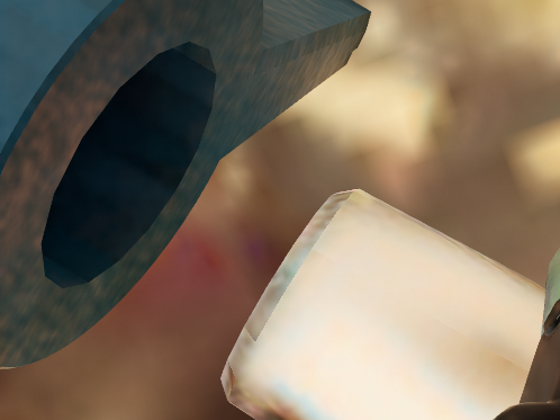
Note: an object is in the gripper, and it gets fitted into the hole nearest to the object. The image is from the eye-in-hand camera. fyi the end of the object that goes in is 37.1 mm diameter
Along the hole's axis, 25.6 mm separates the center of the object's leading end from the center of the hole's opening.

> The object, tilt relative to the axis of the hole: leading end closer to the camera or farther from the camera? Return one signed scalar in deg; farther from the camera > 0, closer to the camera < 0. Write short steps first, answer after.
Leading end at (280, 286)
30 mm back along its center line: (468, 398)
If it were straight, that would be at (469, 400)
The difference has a component of 1.2 px farther from the camera
At about 0.57 px/mm, that's 1.2 / 0.57 = 2.1 mm
Its tail end leans asin(2.1 / 30) = 4° that way, so its leading end points closer to the camera
Final answer: -4

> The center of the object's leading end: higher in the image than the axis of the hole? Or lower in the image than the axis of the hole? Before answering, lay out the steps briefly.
Leading end at (280, 286), hole at (136, 168)
Gap along the axis ≈ 25.6 mm
Pushed straight in, it lands at (120, 190)
Its miss has a component of 27.1 px down in the image
Scale that way ≈ 7.3 px/mm
Offset = 27.1 / 7.3 = 3.7 mm
Final answer: lower
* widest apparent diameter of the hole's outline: 279 px
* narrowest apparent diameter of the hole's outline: 105 px
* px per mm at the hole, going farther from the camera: 2.7
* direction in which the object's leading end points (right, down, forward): [-0.86, -0.51, -0.05]
